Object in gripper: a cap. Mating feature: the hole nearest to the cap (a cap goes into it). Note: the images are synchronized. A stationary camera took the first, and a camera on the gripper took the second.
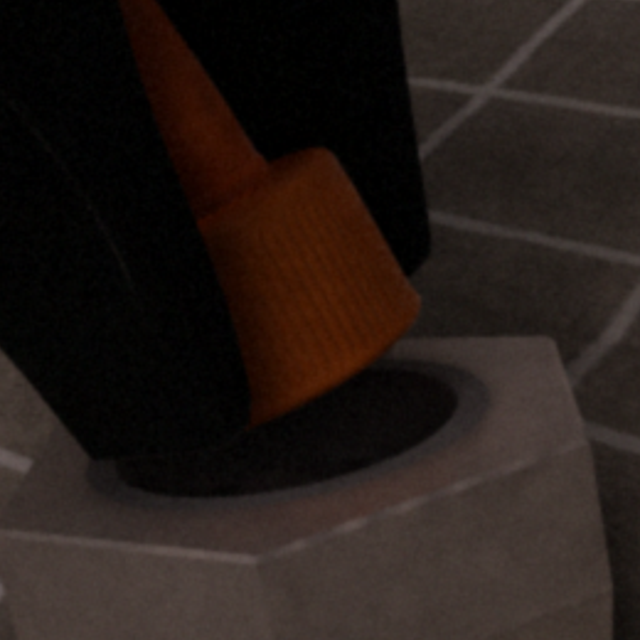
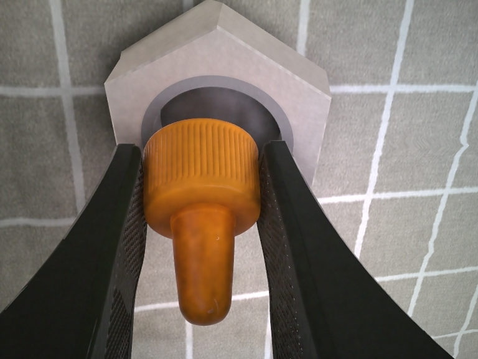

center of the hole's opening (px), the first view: [281, 428]
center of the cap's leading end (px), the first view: [288, 368]
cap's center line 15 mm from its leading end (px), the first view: [225, 250]
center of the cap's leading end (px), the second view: [201, 156]
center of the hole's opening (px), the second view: [217, 145]
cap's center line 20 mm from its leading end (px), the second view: [203, 218]
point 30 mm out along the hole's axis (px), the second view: [204, 221]
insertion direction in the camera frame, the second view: [0.06, -0.66, 0.75]
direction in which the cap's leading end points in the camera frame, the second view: [-0.08, -0.81, 0.58]
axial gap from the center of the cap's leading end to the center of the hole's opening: 5.6 mm
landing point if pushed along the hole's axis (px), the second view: [204, 144]
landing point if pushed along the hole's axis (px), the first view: [298, 415]

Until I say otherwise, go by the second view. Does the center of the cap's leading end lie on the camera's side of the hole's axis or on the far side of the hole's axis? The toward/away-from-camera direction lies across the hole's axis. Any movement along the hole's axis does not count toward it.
far side

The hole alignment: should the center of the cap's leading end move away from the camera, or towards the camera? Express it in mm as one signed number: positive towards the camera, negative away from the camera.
0.8

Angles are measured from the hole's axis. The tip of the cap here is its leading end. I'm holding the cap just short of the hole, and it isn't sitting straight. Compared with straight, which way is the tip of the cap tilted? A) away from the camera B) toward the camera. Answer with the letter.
B

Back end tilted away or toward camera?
away

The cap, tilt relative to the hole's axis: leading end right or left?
left

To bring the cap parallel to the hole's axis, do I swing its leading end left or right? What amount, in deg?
10 degrees right
